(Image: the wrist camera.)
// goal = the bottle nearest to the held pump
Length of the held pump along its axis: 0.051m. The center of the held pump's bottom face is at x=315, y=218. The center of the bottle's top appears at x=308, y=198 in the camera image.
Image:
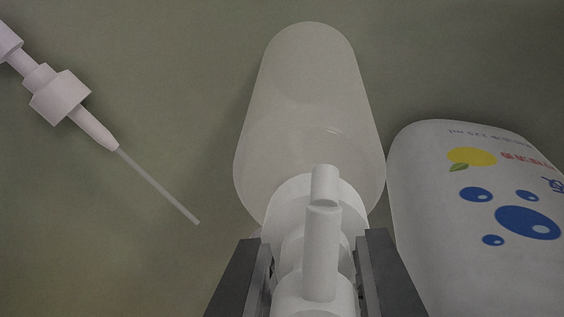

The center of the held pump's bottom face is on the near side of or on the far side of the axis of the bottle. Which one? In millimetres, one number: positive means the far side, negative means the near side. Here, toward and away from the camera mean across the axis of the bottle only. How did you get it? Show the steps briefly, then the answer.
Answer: Leading end at x=315, y=218, bottle at x=308, y=198
Gap along the axis ≈ 12.1 mm
Pushed straight on, it lands at x=315, y=193
Its miss has a component of 5.2 px to the near side
Scale that way ≈ 3.1 px/mm
Offset = 5.2 / 3.1 = 1.7 mm
=> -1.7
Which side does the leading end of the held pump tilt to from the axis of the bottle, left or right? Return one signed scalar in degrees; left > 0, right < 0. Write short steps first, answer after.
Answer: Leading end at x=315, y=218
30 mm back along its center line: x=316, y=277
If it were straight, that would be at x=317, y=305
The difference has a component of 1.3 px left
At about 5.13 px/mm, that's 1.3 / 5.13 = 0.3 mm
Its back end leans asin(0.3 / 30) = 1° that way, so its leading end points right
=> -1
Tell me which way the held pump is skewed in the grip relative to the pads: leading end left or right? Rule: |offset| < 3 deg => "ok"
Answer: ok
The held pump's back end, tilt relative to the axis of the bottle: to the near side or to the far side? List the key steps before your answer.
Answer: Leading end at x=315, y=218
30 mm back along its center line: x=316, y=277
If it were straight, that would be at x=317, y=305
The difference has a component of 25.5 px to the near side
At about 3.89 px/mm, that's 25.5 / 3.89 = 6.6 mm
Its back end leans asin(6.6 / 30) = 13° that way, so its leading end points to the far side
=> Near side
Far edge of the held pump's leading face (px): x=316, y=263
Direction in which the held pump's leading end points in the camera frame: [0.06, -0.26, 0.96]
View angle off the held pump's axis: 22 deg
